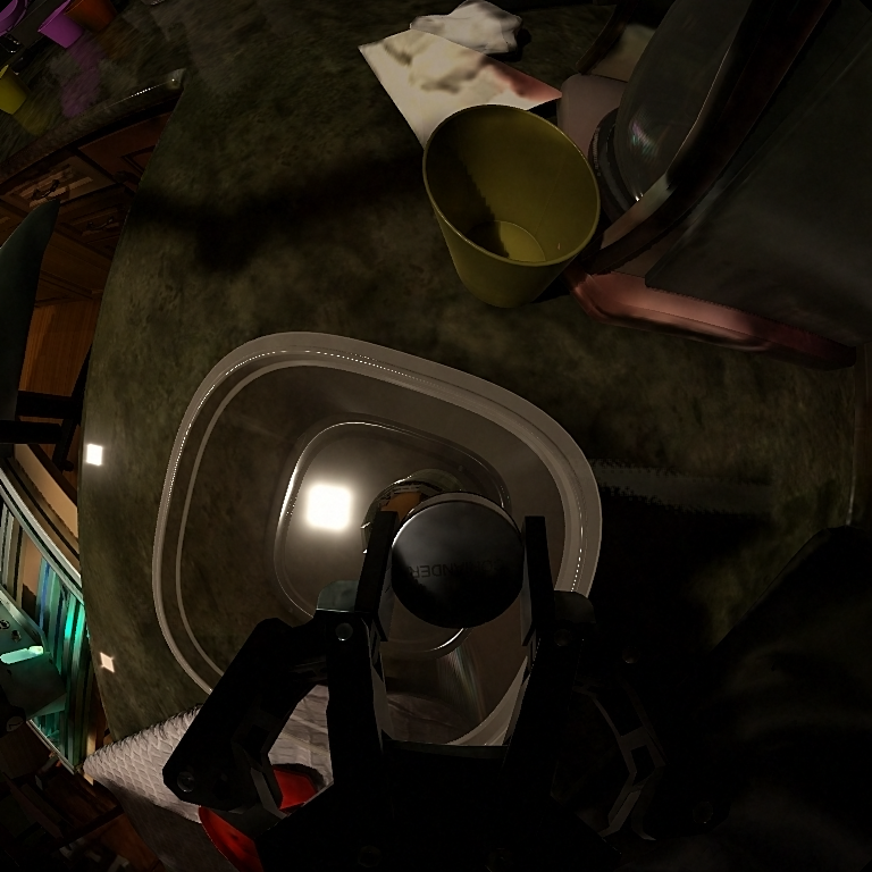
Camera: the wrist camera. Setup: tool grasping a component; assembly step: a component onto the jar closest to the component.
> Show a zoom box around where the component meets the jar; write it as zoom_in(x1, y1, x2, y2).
zoom_in(310, 370, 660, 720)
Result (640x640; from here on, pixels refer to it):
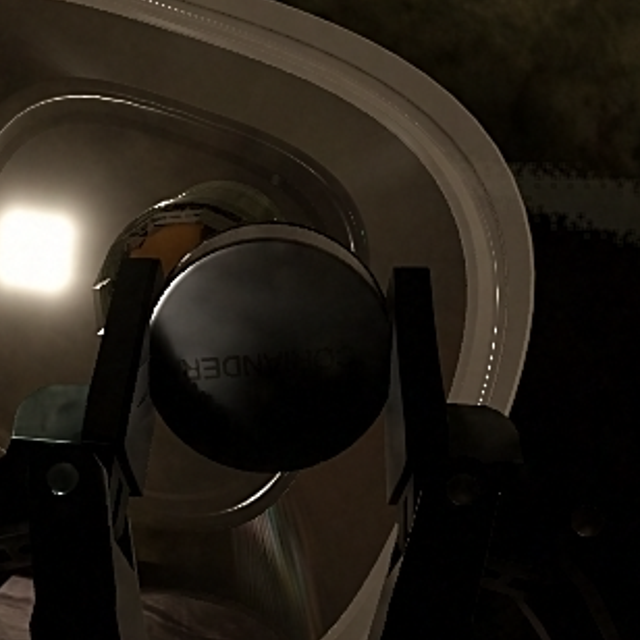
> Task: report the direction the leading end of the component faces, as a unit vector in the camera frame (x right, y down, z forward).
[0.09, -0.03, 1.00]
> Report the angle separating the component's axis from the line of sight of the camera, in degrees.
18
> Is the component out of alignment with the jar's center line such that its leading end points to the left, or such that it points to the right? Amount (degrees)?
0°
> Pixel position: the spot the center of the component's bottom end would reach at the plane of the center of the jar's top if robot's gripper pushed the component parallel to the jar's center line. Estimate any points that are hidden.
[271, 326]
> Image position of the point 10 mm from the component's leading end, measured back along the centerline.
[268, 354]
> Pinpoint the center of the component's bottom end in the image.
[270, 336]
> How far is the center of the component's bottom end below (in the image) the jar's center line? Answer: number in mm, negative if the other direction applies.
4
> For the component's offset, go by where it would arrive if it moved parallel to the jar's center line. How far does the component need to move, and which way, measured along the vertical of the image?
4 mm toward the top
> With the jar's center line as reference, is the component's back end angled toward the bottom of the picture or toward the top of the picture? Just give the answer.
Down
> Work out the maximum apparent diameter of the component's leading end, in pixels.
238
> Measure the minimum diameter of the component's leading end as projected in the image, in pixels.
223
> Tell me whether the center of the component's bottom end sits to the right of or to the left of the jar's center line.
Right
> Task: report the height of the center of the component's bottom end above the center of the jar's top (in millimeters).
8
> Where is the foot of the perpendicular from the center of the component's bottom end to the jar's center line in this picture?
[177, 316]
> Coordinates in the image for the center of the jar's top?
[183, 306]
